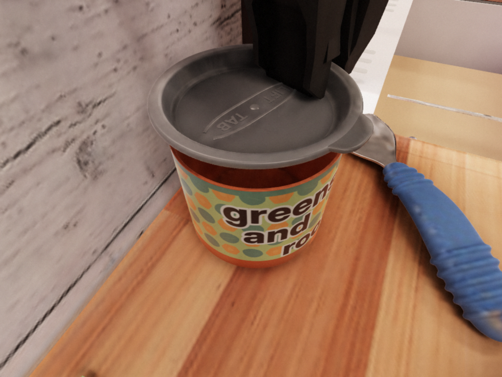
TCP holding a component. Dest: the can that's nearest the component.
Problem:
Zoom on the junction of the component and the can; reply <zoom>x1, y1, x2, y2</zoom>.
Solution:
<zoom>120, 10, 410, 300</zoom>
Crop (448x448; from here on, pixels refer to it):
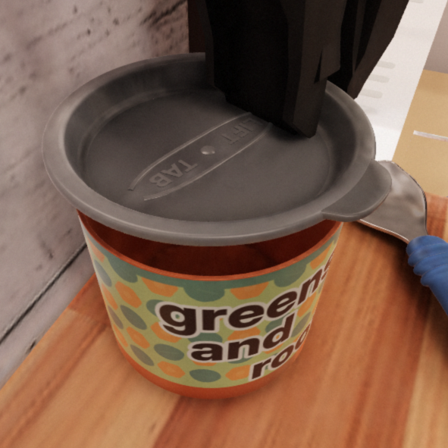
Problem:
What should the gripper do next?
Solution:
Shift the component 4 mm farther from the camera. Then slide it straight in.
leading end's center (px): (208, 152)
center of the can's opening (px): (211, 175)
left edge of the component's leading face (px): (81, 151)
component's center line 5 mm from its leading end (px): (208, 131)
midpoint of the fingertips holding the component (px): (288, 102)
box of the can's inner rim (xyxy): [79, 107, 344, 275]
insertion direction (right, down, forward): [0.01, 0.65, 0.76]
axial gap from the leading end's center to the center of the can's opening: 9 mm
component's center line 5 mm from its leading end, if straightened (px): (208, 131)
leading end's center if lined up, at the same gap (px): (211, 142)
